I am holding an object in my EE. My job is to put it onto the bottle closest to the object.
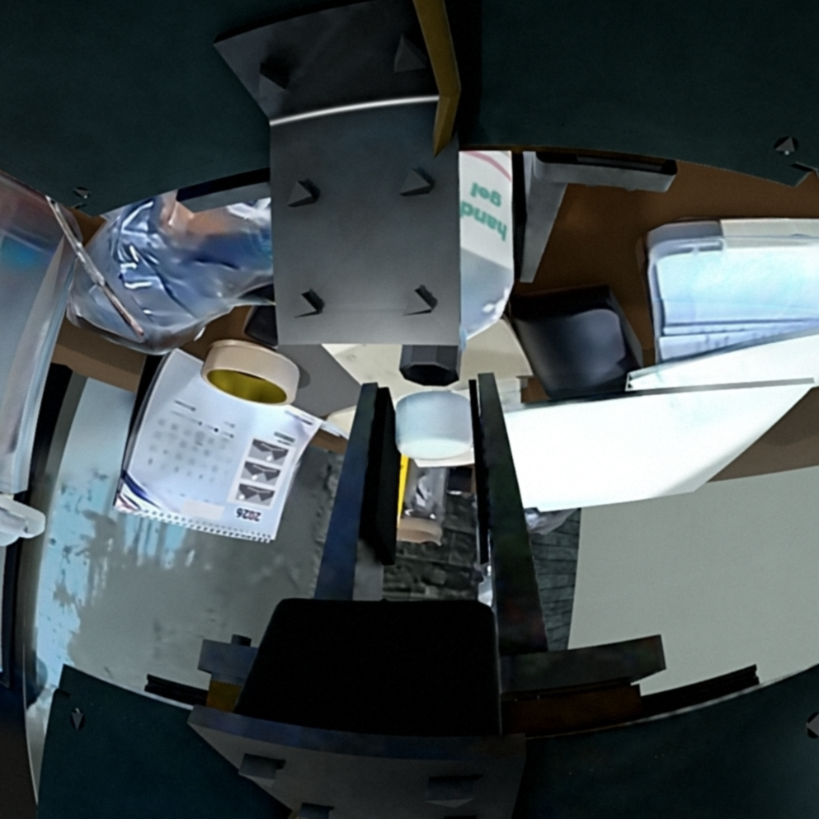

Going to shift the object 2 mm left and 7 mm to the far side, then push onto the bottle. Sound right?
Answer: Not yet. That move goes the wrong way. Swing the object's rear end 6.9° left and 4.6° to the far side, pivoting on its leading end. Shift the object 2 mm left and 7 mm to the near side. Then guide it straight on.

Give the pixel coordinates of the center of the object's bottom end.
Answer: (433, 407)

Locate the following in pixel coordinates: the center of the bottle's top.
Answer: (429, 375)

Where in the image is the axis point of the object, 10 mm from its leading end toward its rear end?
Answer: (434, 440)

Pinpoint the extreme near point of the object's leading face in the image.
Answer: (435, 390)

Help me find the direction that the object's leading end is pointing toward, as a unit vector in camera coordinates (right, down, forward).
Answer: [-0.01, -0.92, 0.40]

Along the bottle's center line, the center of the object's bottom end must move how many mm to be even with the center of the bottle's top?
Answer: 7 mm

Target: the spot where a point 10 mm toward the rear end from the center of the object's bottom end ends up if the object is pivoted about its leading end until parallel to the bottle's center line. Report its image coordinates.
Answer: (429, 441)

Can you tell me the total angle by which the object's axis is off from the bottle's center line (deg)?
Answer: 8.3
